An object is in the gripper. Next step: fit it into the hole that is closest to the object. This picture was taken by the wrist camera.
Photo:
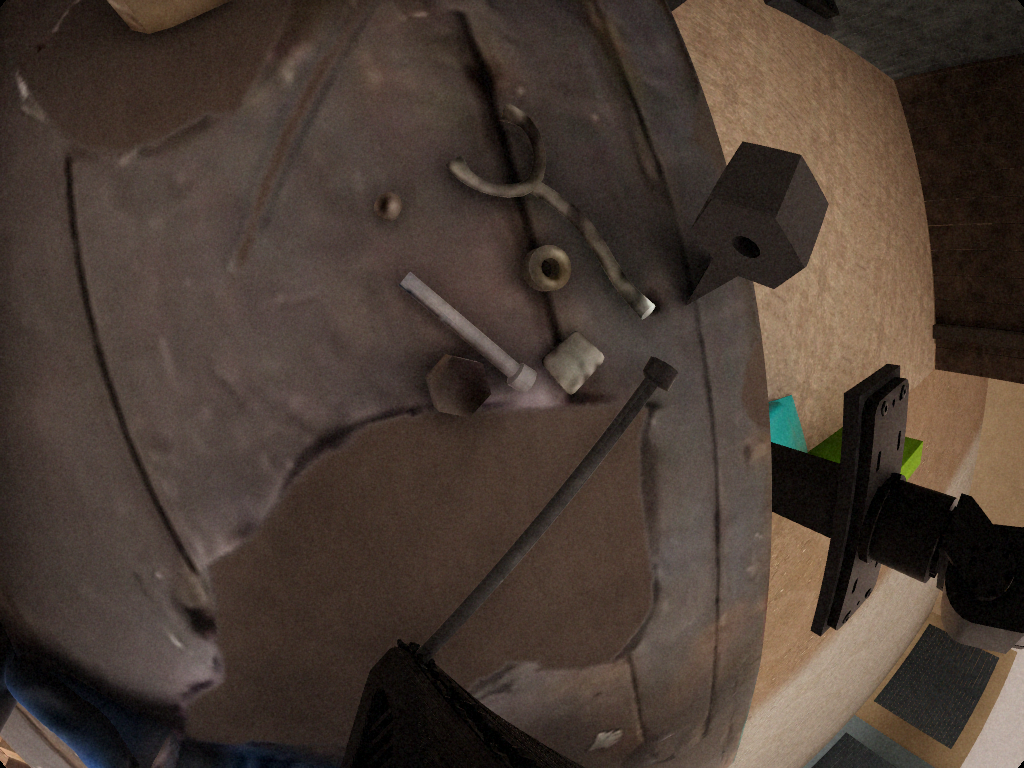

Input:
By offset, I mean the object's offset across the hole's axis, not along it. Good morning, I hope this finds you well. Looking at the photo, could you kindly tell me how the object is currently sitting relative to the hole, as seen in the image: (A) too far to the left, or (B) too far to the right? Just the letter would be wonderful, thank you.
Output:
A
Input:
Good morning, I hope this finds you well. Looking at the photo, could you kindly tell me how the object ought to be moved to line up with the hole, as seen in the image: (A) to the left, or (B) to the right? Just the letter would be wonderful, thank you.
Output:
B
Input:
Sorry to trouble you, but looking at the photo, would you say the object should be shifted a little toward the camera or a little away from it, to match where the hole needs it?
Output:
away
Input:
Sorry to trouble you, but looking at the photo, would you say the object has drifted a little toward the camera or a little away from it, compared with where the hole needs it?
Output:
toward
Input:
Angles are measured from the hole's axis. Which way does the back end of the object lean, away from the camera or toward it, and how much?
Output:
Away from the camera, 5 degrees.
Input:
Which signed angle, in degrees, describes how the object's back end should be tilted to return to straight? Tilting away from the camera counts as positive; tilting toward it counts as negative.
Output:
-5°
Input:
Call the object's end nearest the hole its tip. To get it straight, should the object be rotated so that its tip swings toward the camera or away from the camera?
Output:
Away from the camera
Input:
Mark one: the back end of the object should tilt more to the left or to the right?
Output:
right
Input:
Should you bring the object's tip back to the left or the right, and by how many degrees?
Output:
The left, 4°
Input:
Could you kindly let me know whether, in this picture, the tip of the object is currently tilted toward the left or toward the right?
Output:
The tip is tilted toward the right.
